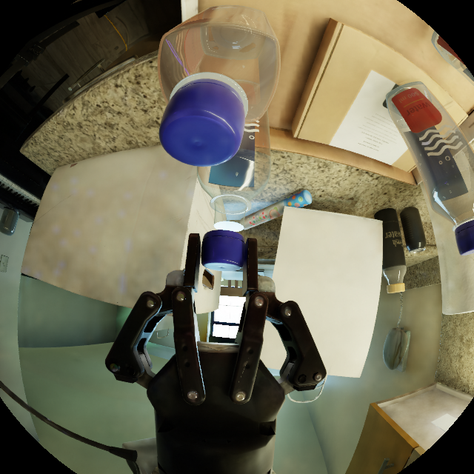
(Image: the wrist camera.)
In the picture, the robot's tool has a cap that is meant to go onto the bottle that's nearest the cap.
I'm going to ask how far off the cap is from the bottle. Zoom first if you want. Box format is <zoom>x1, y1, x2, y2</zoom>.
<zoom>180, 220, 280, 320</zoom>
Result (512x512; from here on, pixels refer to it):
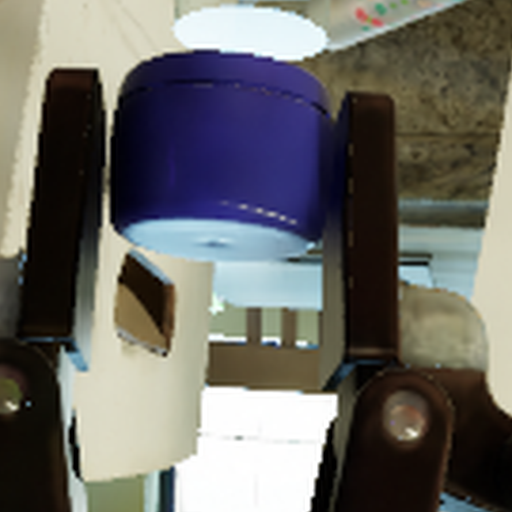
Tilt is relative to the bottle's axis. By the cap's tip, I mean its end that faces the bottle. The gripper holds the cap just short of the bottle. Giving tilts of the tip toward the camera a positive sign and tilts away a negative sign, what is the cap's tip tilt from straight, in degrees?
-4°
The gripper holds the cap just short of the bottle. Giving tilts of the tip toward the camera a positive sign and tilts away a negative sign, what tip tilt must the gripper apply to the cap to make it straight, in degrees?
+4°
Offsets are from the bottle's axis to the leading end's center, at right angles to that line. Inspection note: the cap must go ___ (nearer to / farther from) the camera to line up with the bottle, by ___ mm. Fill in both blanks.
Farther from, 3.2 mm
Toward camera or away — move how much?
3.2 mm away from the camera.
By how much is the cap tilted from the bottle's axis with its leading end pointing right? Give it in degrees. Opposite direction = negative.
0
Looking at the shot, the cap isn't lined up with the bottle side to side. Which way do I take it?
Right
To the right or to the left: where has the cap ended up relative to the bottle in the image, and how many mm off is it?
To the left, 2.8 mm
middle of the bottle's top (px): (250, 36)
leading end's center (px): (226, 90)
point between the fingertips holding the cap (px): (225, 103)
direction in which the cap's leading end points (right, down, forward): [0.05, -0.93, 0.37]
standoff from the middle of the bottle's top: 9.7 mm
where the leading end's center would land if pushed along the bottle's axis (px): (231, 27)
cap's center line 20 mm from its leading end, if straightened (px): (215, 229)
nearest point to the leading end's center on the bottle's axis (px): (245, 99)
